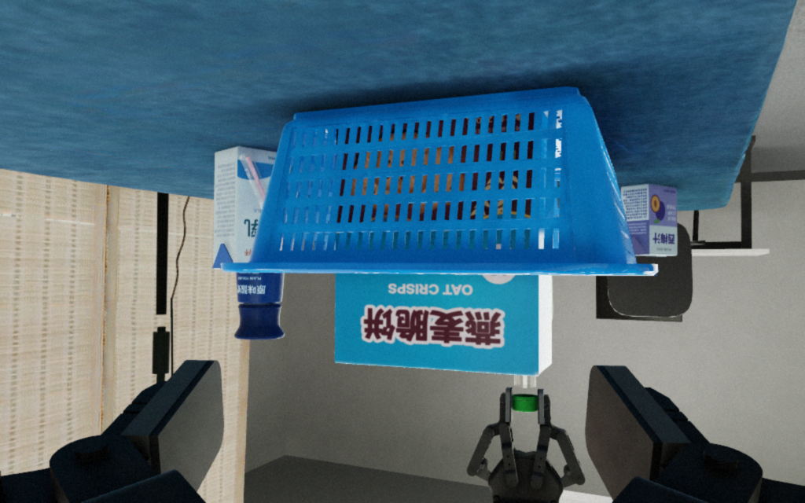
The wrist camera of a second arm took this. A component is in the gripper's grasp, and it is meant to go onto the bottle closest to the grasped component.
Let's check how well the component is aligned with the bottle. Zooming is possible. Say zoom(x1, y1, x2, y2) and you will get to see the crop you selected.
zoom(490, 350, 590, 450)
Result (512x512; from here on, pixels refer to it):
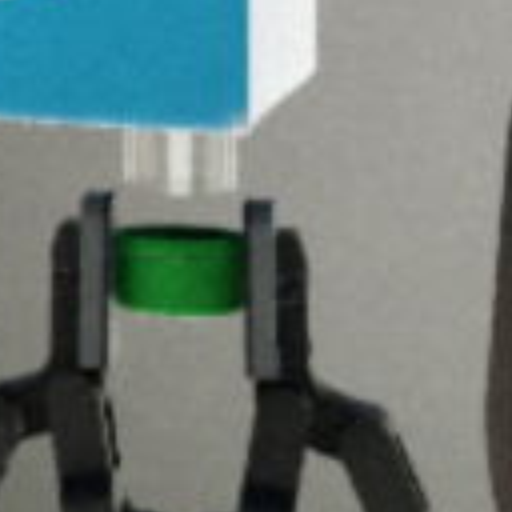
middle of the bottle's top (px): (179, 185)
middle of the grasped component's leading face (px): (179, 232)
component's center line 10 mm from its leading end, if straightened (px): (179, 276)
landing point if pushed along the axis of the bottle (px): (179, 184)
